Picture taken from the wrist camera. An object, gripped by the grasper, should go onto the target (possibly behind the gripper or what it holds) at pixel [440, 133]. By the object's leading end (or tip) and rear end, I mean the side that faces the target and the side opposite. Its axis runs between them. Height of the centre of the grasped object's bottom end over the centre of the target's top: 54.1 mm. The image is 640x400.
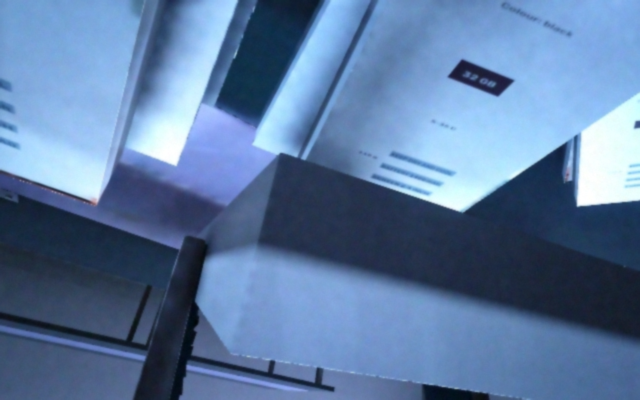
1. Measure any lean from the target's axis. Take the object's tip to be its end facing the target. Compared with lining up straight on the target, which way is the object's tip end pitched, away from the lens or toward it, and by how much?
Toward the lens, 15°
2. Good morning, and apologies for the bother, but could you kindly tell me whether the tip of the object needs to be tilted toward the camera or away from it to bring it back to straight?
Away
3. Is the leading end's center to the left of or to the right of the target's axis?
Left
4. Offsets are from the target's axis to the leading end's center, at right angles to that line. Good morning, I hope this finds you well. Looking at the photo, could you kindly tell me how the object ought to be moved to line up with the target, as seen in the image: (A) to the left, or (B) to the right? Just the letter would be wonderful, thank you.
B
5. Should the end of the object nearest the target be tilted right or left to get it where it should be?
left
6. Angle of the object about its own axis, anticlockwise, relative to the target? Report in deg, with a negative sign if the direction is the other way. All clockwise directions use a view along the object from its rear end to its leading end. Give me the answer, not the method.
-7
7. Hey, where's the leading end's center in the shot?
(341, 251)
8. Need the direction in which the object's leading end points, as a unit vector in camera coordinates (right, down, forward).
[0.21, -0.95, 0.24]
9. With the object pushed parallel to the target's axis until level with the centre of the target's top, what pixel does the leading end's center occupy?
(356, 130)
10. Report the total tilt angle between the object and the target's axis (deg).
17°
